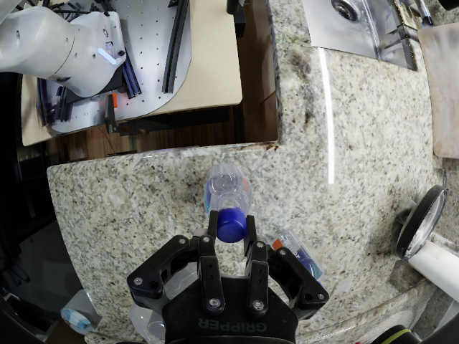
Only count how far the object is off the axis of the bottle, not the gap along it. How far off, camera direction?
2 mm too far from the camera.
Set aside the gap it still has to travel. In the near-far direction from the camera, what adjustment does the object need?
Move it nearer the camera.
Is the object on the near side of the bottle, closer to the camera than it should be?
No
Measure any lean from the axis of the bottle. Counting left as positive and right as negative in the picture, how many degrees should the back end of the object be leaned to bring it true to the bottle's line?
-4.8°
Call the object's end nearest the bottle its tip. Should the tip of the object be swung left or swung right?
It should be swung left.
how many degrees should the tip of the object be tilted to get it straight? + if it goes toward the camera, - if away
-14.9°
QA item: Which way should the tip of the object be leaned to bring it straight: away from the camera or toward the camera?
The tip should be leaned 14.9° away from the camera.
